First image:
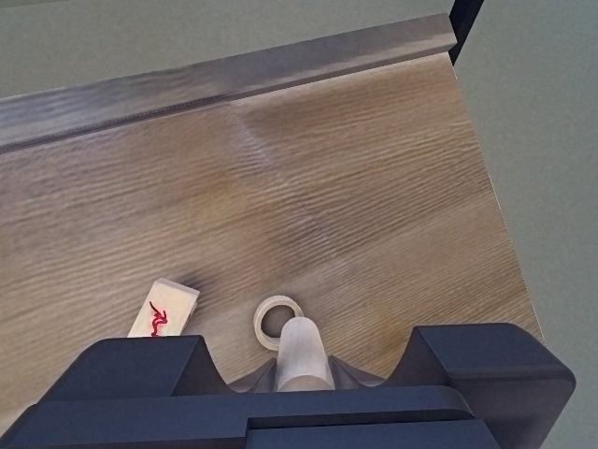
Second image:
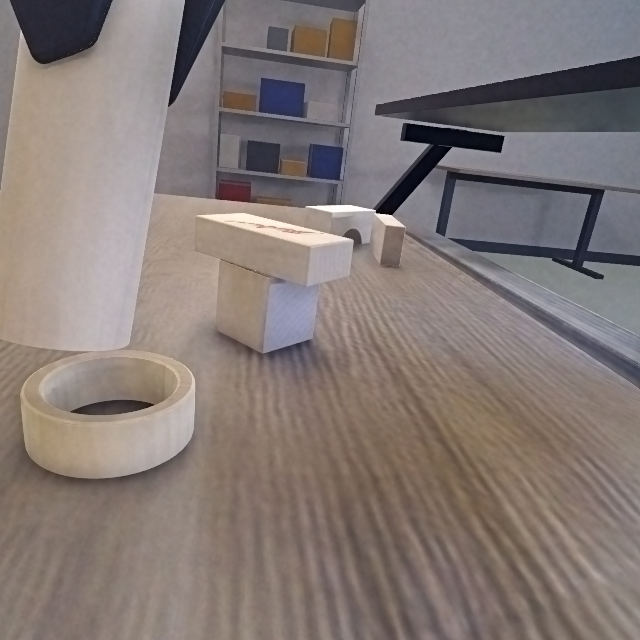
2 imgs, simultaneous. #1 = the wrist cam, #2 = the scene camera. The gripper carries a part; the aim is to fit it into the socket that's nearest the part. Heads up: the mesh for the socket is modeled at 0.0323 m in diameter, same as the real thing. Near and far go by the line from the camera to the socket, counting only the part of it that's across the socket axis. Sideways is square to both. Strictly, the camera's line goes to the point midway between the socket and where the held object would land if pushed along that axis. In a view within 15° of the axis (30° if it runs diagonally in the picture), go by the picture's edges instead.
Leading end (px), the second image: (60, 334)
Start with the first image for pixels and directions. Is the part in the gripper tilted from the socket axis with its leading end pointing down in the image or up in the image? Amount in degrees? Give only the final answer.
2° down
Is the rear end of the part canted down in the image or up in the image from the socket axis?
Up
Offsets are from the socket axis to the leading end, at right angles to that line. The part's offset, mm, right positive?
12 mm
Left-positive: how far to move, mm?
12 mm
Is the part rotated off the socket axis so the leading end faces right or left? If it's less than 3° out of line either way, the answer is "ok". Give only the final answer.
Right
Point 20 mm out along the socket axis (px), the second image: (111, 308)
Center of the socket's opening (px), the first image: (280, 324)
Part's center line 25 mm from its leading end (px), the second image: (76, 226)
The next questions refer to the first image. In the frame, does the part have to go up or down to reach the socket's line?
It has to go up in the frame.
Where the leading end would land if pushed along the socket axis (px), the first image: (295, 329)
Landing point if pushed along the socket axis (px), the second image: (64, 397)
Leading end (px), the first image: (300, 336)
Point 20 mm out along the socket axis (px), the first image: (285, 333)
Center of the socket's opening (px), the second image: (113, 380)
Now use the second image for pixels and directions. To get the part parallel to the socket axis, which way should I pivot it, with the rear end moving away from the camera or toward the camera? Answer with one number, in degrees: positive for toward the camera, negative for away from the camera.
+10
